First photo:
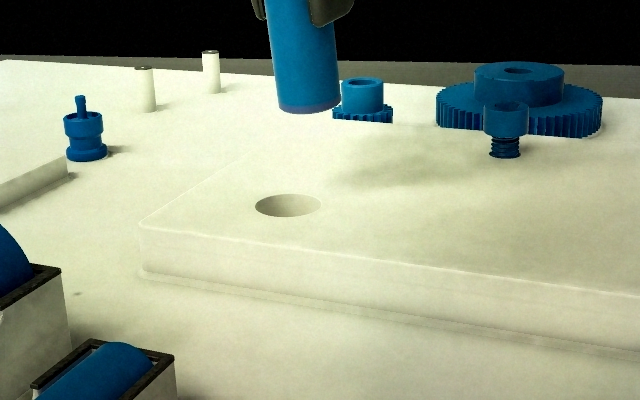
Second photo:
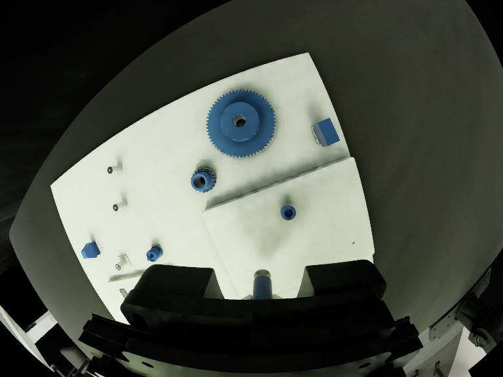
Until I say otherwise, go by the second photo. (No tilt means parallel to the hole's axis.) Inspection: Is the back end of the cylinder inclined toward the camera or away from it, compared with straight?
The back end is inclined 7° away from the camera.
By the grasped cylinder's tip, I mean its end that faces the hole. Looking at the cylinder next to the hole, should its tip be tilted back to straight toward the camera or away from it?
Its tip should be tilted back away from the camera.
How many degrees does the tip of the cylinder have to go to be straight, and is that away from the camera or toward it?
7°, away from the camera
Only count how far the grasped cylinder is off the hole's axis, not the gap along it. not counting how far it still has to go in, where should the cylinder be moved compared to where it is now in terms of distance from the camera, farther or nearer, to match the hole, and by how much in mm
farther, 9.4 mm
